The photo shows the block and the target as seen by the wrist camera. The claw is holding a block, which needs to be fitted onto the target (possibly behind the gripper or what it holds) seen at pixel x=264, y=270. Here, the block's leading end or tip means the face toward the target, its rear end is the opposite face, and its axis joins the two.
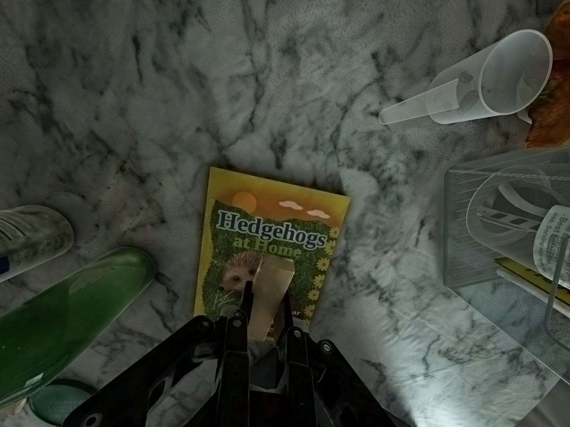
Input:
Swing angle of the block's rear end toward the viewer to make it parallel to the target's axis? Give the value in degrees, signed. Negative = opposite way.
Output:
4
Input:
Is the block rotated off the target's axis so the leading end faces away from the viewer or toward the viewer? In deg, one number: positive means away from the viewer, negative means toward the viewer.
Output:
-4
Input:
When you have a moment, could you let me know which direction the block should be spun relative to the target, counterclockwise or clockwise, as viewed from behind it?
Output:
Counterclockwise
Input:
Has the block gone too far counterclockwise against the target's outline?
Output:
No
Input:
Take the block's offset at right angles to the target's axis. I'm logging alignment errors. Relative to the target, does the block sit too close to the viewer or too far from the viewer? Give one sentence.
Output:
It sits too close to the viewer.
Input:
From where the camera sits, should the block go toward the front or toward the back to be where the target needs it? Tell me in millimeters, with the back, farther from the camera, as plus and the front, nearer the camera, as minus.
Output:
+2.7 mm
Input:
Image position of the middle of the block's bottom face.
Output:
[264, 291]
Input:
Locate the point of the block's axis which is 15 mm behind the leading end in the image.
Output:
[263, 305]
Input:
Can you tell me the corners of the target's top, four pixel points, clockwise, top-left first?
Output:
[210, 165], [351, 197], [302, 344], [191, 331]
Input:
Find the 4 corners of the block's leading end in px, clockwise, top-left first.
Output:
[263, 251], [293, 259], [265, 325], [238, 319]
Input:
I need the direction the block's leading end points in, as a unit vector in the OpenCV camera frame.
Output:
[-0.05, -0.35, 0.93]
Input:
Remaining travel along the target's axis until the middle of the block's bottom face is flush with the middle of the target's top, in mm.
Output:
35.6 mm
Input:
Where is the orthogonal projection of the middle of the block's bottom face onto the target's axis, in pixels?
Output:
[261, 294]
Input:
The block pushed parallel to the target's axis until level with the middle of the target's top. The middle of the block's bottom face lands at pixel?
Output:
[266, 267]
